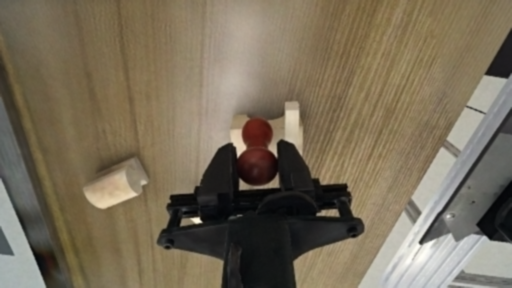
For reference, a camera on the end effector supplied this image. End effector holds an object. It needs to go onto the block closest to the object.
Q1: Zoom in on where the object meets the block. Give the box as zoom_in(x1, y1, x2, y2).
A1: zoom_in(180, 30, 350, 200)
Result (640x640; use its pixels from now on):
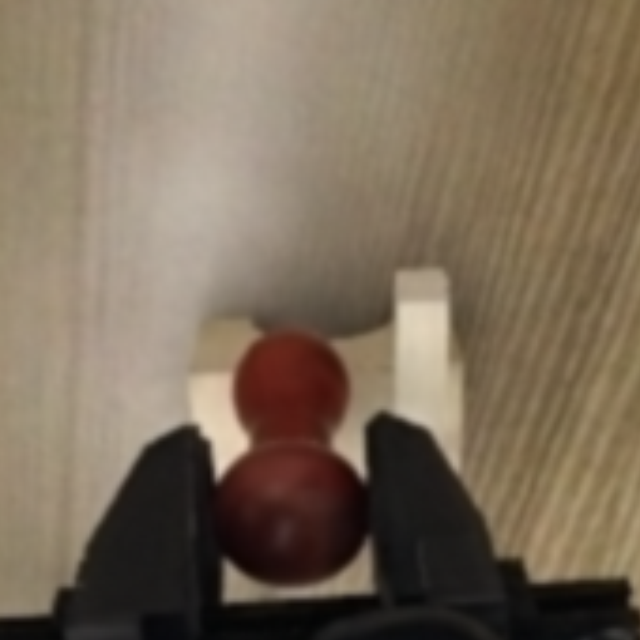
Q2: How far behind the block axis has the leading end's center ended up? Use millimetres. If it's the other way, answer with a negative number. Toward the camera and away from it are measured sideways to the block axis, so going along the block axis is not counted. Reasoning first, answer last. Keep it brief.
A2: Leading end at (291, 373), block at (292, 428)
Gap along the axis ≈ 4.6 mm
Pushed straight on, it lands at (291, 364)
Its miss has a component of 63.9 px toward the viewer
Scale that way ≈ 3.99 px/mm
Offset = 63.9 / 3.99 = 16.0 mm
Answer: -16.0
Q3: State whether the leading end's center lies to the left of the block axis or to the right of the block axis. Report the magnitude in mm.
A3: 0.7 mm left
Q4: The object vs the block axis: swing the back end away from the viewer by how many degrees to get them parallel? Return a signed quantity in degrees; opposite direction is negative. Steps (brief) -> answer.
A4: If it were straight, the object would be seen about 27° from end-on
It's seen about 31° from end-on
Its back end leans 31 - 27 = 4° away from the viewer, so its leading end points toward the viewer
Answer: -4
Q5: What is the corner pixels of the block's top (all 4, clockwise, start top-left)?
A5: (185, 374), (391, 364), (393, 479), (200, 487)
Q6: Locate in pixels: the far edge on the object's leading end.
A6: (289, 418)
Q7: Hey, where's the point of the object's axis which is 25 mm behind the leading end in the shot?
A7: (291, 440)
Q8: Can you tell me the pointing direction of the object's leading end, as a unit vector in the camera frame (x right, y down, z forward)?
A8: [0.01, -0.56, 0.83]
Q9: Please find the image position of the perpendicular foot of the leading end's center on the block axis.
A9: (292, 438)
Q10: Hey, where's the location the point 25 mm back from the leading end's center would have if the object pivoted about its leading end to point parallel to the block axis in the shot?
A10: (288, 432)
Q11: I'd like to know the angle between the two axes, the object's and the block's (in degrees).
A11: 4
